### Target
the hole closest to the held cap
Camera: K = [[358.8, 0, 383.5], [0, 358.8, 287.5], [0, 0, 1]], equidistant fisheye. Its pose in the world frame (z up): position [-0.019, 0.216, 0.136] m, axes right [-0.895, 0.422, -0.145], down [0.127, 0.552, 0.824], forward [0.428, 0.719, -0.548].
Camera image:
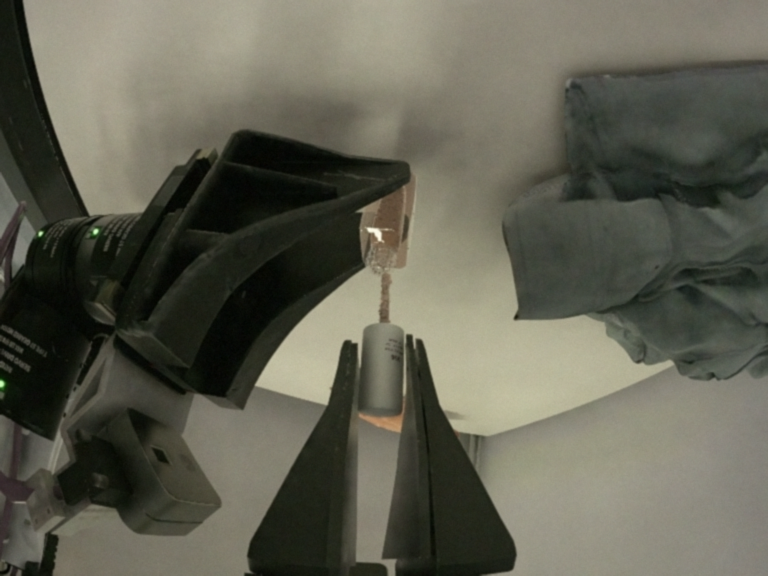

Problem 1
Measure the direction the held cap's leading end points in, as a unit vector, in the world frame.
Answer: [0.09, -0.05, -0.99]

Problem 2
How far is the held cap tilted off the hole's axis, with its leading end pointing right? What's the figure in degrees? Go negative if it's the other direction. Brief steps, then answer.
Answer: Leading end at (386,273)
50 mm back along its center line: (380,400)
If it were straight, that would be at (364,398)
The difference has a component of 16.1 px right
At about 3.09 px/mm, that's 16.1 / 3.09 = 5.2 mm
Its back end leans asin(5.2 / 50) = 6° that way, so its leading end points left
Final answer: -6

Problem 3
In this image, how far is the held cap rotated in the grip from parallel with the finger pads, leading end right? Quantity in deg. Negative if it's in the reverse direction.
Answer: +1

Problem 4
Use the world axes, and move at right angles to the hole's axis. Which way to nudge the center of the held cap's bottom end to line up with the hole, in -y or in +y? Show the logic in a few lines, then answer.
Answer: Move right ≈ -3.1 mm, along [-0.85, 0.52, 0.00]
Move away from the camera ≈ 0.0 mm, along [0.52, 0.85, 0.00]
y: -3.1 × 0.52 + 0.0 × 0.85 = -1.6 mm
Final answer: -y

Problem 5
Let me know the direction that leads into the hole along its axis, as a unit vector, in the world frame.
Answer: [0.00, 0.00, -1.00]

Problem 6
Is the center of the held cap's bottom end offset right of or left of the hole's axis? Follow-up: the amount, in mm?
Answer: Right, 3.1 mm

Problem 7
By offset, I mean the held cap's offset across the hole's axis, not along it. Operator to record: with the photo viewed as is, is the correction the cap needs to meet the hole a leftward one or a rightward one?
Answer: Leftward

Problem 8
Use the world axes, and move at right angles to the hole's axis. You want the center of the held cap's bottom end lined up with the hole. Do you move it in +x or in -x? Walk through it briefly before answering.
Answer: Move right ≈ -3.1 mm, along [-0.85, 0.52, 0.00]
Move away from the camera ≈ 0.0 mm, along [0.52, 0.85, 0.00]
x: -3.1 × -0.85 + 0.0 × 0.52 = 2.6 mm
Final answer: +x

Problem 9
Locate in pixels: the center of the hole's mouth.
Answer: (379,269)

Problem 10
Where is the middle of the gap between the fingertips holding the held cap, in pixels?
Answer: (381,369)

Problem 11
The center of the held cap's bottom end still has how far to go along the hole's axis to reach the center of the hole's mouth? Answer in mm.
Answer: 1.3 mm

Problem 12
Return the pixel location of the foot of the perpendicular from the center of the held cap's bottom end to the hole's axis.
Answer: (378,272)

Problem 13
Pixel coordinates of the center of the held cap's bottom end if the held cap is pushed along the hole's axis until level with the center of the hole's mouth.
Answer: (387,271)
